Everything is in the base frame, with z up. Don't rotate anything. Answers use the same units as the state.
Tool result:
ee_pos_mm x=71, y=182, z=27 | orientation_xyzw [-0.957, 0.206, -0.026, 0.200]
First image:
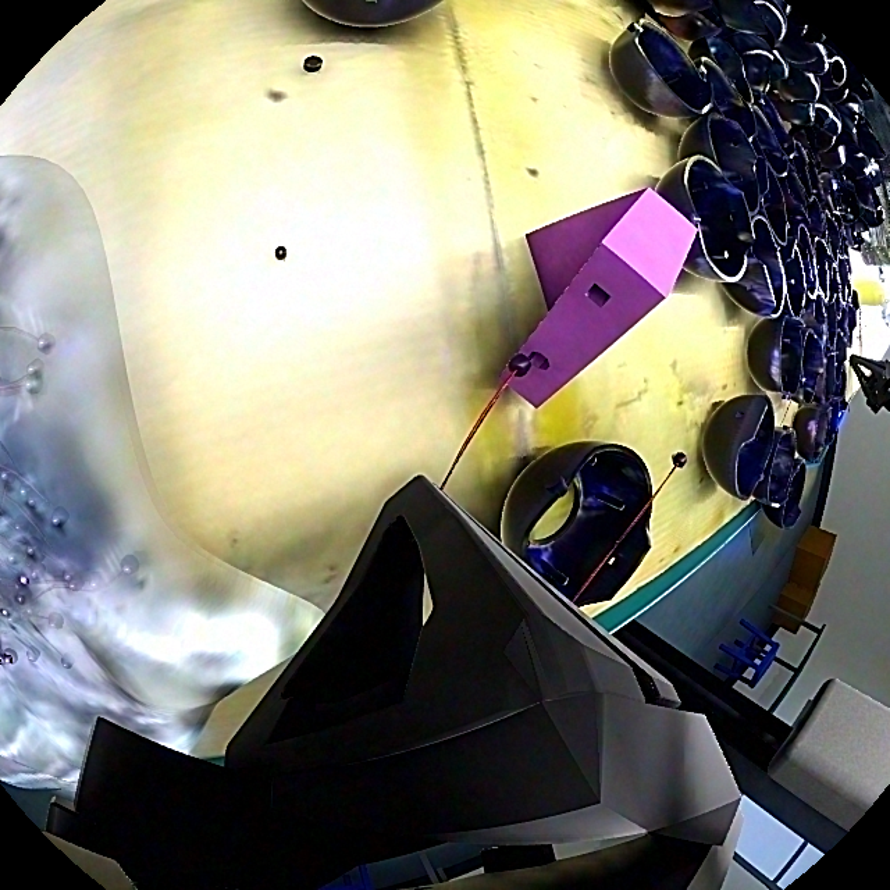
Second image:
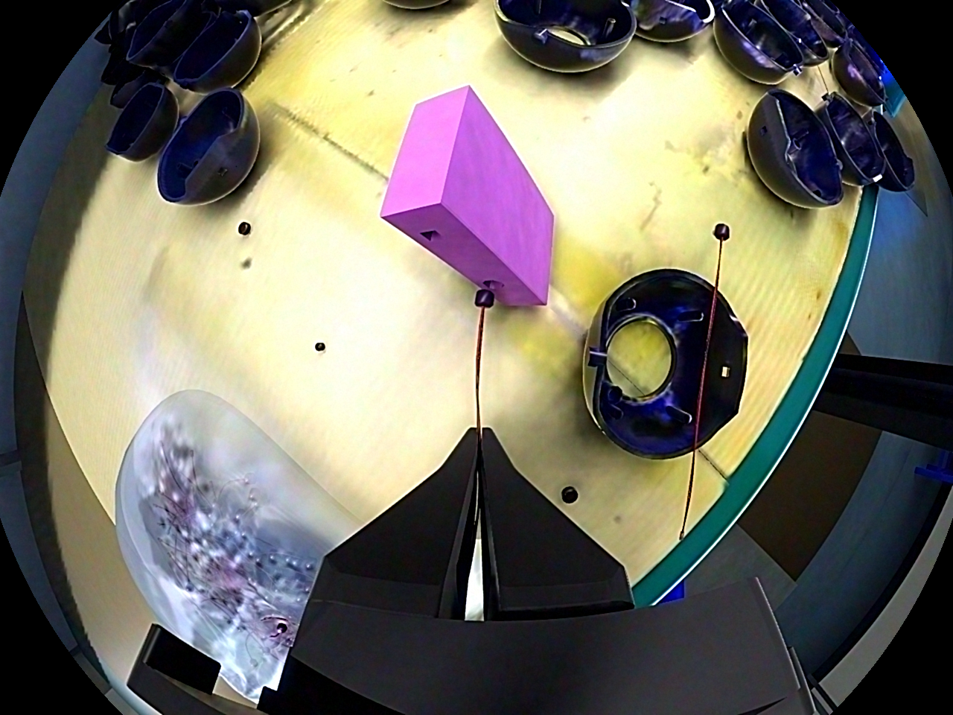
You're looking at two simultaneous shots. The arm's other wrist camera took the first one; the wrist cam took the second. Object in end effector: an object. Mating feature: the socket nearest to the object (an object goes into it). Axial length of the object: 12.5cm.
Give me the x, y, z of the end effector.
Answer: x=71, y=182, z=27
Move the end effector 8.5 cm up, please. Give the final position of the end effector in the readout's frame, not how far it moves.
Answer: x=71, y=182, z=112
